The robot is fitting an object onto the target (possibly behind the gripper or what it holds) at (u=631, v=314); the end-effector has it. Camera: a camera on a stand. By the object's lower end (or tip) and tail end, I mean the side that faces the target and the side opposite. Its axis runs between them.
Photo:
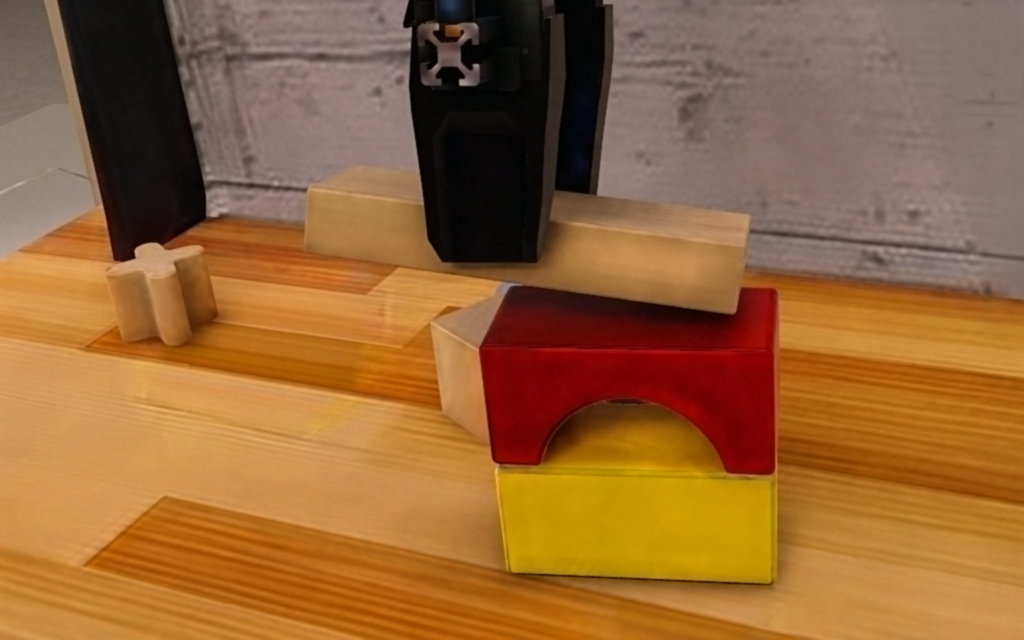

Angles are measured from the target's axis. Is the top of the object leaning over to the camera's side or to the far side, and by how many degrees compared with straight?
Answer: To the far side, 9 degrees.

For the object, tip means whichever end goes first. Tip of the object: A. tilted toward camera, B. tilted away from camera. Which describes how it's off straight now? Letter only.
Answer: A

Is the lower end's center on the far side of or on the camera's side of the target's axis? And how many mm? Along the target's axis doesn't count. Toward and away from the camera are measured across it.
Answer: 3.6 mm to the far side

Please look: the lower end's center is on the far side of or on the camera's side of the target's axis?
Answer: far side

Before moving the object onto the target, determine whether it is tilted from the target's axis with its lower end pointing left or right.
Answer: left

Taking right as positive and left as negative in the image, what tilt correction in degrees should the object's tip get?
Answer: 10°

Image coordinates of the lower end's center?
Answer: x=527, y=266

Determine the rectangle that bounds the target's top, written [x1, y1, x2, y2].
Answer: [476, 283, 779, 351]

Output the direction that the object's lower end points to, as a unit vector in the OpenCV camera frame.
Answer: [-0.08, 0.95, 0.30]

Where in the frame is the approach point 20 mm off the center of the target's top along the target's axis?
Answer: x=626, y=228

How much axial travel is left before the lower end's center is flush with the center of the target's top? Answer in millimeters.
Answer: 11.5 mm

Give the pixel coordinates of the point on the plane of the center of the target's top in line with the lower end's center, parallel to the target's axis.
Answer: x=531, y=315

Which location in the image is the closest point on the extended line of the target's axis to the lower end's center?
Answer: x=628, y=265
